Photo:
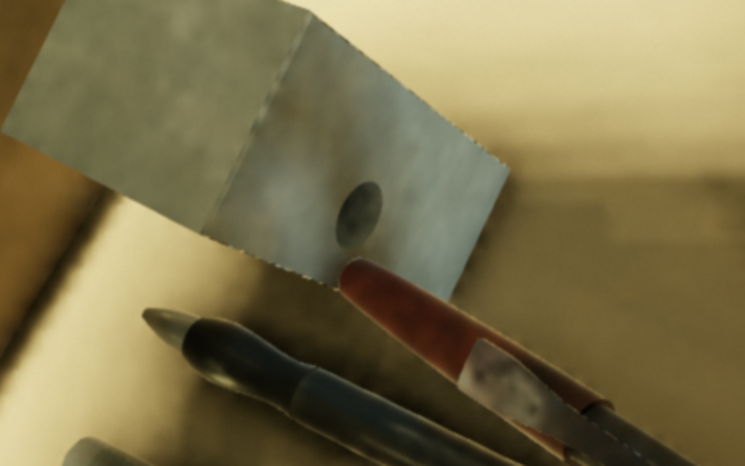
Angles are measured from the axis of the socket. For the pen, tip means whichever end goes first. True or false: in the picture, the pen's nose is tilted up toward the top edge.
True
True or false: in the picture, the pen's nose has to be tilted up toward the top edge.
False
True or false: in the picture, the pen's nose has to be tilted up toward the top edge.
False
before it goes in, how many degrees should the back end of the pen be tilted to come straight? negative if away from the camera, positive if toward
-13°
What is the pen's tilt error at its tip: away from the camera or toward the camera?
The tip is off by 13° away from the camera.
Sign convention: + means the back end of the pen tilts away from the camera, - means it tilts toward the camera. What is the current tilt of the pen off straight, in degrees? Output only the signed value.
-13
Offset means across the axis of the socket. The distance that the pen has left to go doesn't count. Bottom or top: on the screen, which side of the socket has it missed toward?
bottom
